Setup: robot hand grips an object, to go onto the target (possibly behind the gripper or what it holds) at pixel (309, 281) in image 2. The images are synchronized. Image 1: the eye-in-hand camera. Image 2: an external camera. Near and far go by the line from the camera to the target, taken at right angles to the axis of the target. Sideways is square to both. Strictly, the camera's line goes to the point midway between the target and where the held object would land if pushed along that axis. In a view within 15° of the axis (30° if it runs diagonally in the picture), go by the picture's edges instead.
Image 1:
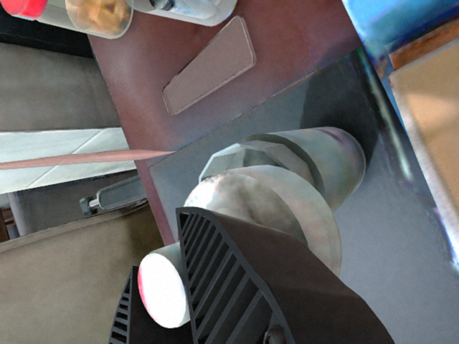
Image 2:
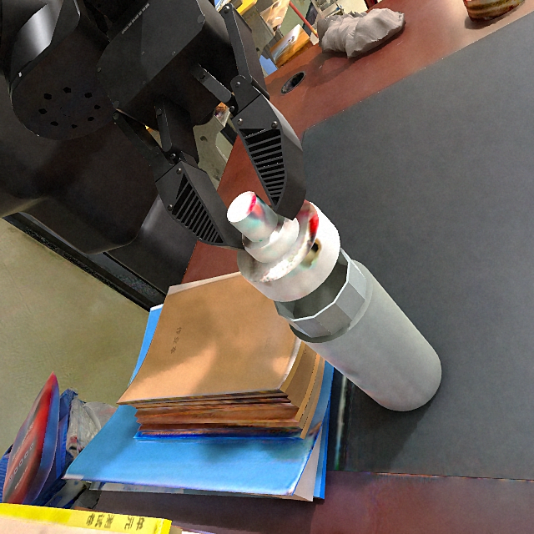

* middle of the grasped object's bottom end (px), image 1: (266, 239)
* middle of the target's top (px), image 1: (244, 204)
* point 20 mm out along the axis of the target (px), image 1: (218, 216)
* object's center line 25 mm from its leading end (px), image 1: (229, 256)
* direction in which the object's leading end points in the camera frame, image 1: [0.62, -0.07, 0.78]
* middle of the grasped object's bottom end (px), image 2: (295, 257)
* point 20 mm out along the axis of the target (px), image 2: (290, 262)
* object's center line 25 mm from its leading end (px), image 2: (273, 236)
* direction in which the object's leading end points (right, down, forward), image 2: [0.58, 0.48, 0.66]
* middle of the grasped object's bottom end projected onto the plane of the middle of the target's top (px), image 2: (301, 263)
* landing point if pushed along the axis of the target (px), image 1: (273, 233)
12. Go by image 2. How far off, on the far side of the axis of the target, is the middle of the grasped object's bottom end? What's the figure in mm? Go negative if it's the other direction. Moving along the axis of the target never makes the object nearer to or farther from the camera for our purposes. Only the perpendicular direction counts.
17.8
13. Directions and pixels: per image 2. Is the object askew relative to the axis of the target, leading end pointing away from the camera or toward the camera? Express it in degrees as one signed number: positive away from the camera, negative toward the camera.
7
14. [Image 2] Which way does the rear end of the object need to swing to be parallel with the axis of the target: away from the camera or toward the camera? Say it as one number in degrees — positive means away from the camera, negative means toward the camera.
7
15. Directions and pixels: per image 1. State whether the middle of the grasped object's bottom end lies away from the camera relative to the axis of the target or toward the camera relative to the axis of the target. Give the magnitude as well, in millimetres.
toward, 4.9 mm
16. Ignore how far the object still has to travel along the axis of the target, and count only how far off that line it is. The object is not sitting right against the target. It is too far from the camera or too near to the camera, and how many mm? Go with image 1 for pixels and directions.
Too near to the camera, by 4.9 mm.
